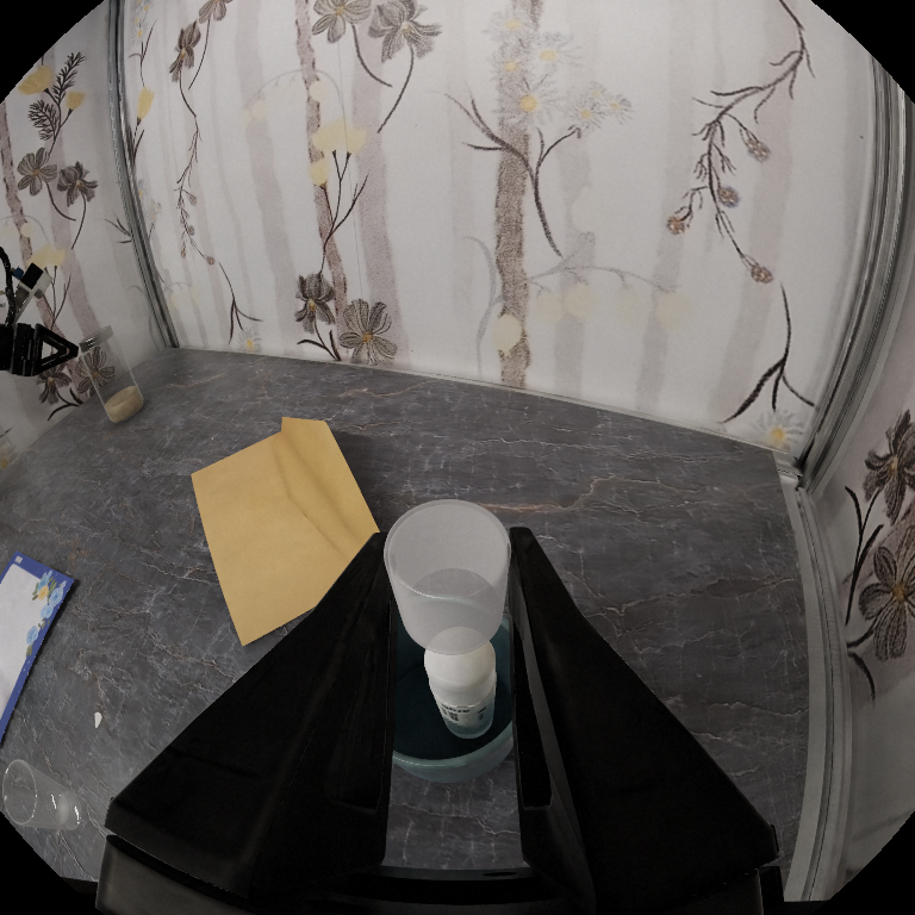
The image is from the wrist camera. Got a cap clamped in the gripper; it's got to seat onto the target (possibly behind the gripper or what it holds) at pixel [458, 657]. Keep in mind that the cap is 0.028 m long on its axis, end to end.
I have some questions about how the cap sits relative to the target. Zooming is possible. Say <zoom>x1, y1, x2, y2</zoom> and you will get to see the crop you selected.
<zoom>340, 490, 540, 690</zoom>
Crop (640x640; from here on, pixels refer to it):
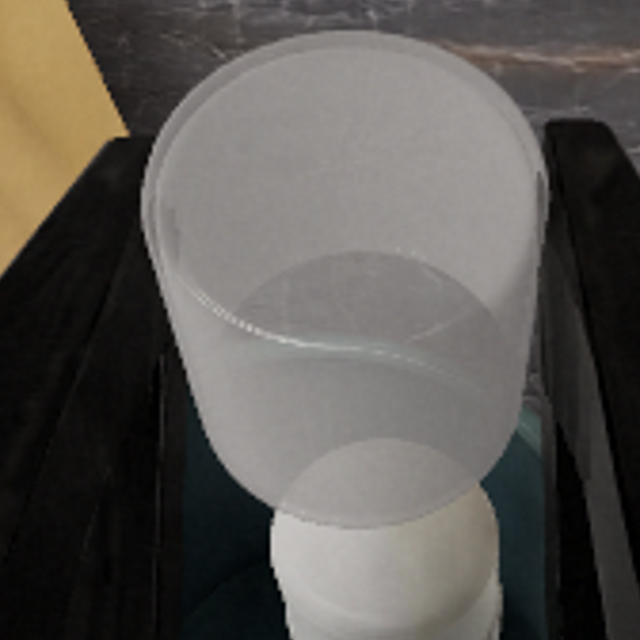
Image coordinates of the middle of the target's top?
(379, 535)
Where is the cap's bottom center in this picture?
(359, 379)
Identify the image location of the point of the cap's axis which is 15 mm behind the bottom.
(351, 282)
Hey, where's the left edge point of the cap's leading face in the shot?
(198, 396)
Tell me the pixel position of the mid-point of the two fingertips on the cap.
(356, 213)
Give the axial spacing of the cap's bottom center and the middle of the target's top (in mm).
31.9
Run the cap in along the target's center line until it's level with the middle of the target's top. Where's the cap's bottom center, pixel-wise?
(381, 531)
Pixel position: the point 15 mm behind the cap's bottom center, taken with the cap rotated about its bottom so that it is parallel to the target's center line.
(345, 274)
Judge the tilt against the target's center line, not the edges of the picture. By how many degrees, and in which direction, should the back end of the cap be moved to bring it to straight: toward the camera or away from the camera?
3°, away from the camera
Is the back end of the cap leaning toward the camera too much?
Yes
